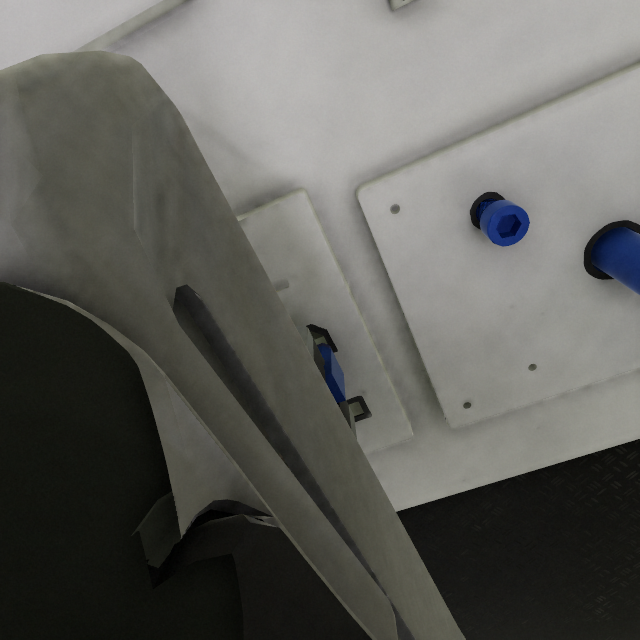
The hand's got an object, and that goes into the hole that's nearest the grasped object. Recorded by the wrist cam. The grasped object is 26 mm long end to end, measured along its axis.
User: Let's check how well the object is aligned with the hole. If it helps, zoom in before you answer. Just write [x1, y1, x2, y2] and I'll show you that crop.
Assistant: [250, 290, 360, 400]
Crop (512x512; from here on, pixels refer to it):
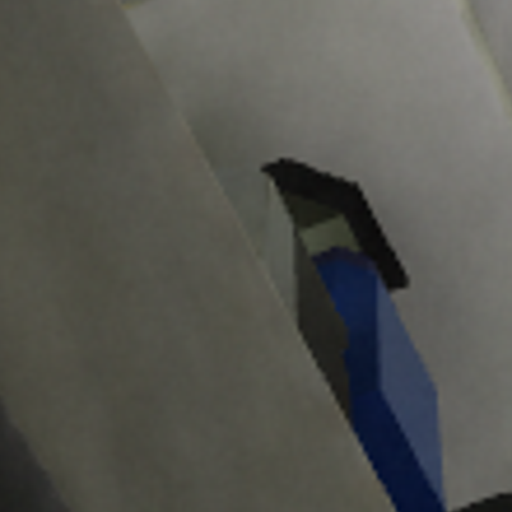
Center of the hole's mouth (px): [247, 262]
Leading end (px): [287, 309]
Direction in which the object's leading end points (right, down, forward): [0.01, -0.46, 0.89]
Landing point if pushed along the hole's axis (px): [288, 282]

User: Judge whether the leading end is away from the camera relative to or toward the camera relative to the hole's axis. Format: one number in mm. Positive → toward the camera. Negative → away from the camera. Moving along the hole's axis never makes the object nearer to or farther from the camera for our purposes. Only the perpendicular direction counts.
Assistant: -1.8

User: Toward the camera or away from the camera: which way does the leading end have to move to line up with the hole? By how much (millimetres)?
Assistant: Toward, 1.8 mm

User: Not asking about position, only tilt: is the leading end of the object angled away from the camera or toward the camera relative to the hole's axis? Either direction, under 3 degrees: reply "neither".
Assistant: neither

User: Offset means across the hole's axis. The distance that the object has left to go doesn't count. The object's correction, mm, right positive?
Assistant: -3.6 mm

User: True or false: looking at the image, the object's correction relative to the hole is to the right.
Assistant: False

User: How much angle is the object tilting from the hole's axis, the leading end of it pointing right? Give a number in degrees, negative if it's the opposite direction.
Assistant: 0
